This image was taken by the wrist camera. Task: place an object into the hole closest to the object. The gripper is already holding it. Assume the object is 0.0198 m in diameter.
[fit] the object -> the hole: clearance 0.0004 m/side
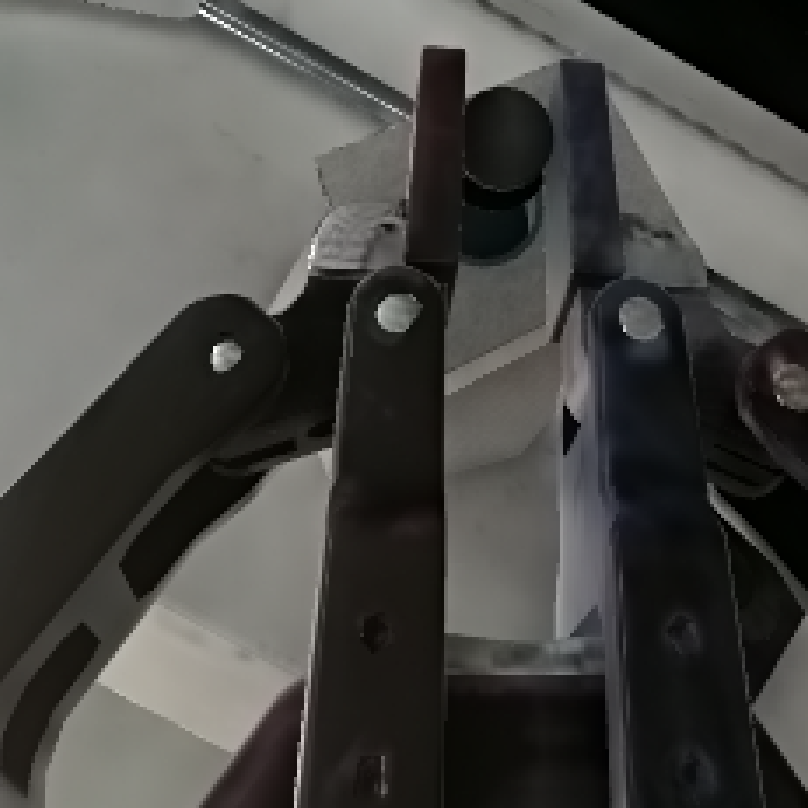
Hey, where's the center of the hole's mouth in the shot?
(483, 204)
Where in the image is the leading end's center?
(495, 154)
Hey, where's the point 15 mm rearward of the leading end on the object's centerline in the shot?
(501, 142)
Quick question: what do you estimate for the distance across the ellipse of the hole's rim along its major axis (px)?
106
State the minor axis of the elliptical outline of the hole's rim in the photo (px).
104
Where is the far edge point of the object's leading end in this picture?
(506, 101)
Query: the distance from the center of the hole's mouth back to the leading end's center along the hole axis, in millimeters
18.8
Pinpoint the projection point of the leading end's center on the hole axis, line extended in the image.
(489, 171)
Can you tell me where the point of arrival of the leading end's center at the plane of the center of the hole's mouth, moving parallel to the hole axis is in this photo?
(489, 188)
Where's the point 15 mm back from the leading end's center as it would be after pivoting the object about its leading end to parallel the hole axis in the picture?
(501, 122)
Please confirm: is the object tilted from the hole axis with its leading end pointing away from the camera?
Yes
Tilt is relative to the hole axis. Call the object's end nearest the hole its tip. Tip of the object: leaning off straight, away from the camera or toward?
Away
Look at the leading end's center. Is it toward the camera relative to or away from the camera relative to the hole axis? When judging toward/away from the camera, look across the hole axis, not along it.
Away
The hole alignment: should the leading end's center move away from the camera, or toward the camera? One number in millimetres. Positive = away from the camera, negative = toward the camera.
-3.3
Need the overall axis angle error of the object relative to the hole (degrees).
13
